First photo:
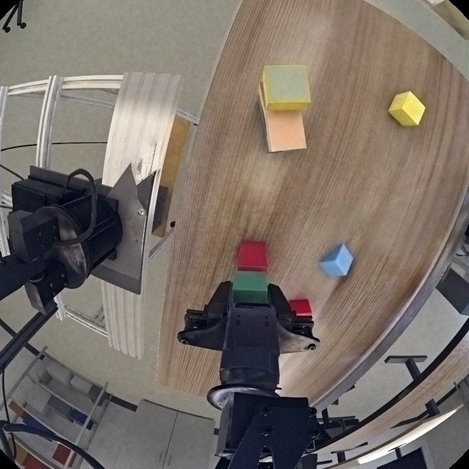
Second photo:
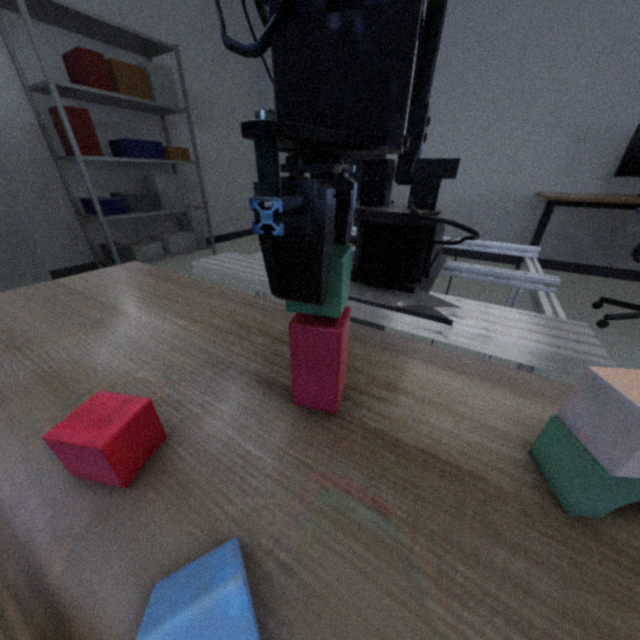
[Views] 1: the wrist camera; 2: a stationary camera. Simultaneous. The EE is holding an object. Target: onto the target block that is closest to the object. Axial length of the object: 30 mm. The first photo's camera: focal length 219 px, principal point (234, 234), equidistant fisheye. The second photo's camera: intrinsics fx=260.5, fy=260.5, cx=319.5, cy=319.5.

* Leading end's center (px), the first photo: (249, 283)
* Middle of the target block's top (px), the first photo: (251, 278)
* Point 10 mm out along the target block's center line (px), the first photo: (251, 284)
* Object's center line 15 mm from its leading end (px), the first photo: (249, 292)
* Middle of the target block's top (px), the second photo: (321, 314)
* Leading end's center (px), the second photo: (319, 303)
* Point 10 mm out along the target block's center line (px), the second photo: (321, 297)
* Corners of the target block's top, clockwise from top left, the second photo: (304, 300), (351, 306), (342, 330), (287, 322)
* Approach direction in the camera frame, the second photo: [-0.01, 0.87, 0.49]
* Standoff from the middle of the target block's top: 6 mm
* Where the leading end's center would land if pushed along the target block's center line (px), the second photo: (319, 312)
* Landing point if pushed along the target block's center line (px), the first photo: (249, 280)

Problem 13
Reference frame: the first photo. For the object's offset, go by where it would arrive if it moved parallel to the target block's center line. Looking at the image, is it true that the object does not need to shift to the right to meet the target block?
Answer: No

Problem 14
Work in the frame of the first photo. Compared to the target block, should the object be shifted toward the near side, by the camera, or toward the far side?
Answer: Toward the near side, 2 mm.
